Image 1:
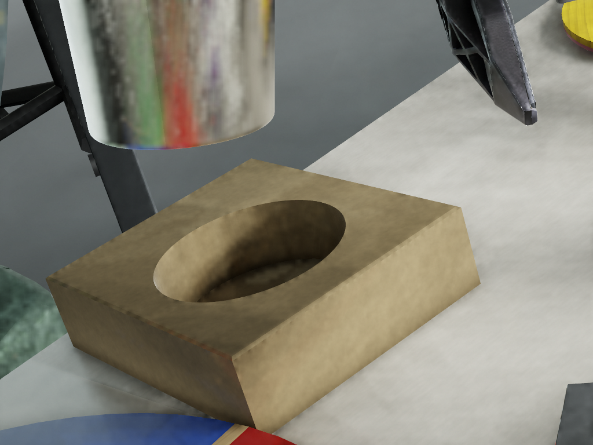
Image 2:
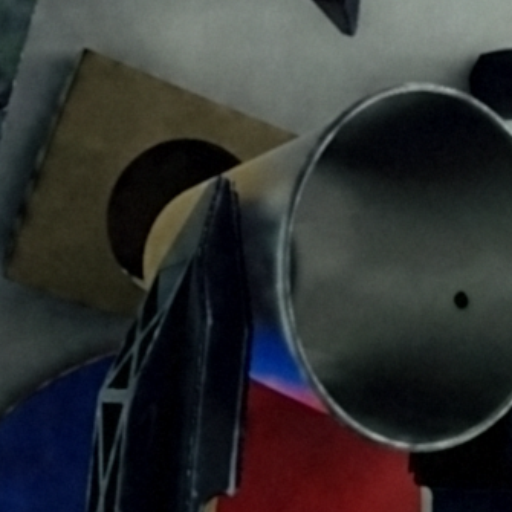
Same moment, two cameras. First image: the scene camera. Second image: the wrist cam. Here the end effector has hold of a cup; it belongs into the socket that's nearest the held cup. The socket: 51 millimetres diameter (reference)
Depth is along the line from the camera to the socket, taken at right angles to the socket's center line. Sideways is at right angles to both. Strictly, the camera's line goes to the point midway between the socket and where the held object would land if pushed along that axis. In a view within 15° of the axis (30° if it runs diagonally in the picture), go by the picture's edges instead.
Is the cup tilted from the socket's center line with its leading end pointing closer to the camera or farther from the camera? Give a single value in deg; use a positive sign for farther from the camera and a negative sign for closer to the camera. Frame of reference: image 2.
0
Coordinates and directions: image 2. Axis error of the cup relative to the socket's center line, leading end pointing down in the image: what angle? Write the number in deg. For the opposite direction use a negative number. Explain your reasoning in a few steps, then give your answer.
Leading end at (223, 267)
50 mm back along its center line: (332, 268)
If it were straight, that would be at (308, 319)
The difference has a component of 55.8 px up in the image
At about 5.04 px/mm, that's 55.8 / 5.04 = 11.1 mm
Its tail end leans asin(11.1 / 50) = 13° that way, so its leading end points down in the image
Answer: 13
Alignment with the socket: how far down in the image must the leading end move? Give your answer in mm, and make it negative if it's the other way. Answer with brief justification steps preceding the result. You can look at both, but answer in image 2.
Leading end at (223, 267), socket at (187, 219)
Gap along the axis ≈ 38.5 mm
Pushed straight in, it lands at (182, 241)
Its miss has a component of 21.0 px down in the image
Scale that way ≈ 3.17 px/mm
Offset = 21.0 / 3.17 = 6.6 mm
Answer: -6.6
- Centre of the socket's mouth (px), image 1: (248, 248)
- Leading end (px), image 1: (182, 124)
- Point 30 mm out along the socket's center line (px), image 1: (213, 142)
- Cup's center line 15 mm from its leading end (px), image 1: (175, 63)
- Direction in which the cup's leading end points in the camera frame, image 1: [0.08, 0.94, 0.33]
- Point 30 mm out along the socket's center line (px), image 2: (217, 236)
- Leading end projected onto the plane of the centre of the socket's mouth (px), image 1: (230, 262)
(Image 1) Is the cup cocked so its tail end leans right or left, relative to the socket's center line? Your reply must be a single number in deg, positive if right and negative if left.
12
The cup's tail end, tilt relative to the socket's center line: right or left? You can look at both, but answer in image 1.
Right
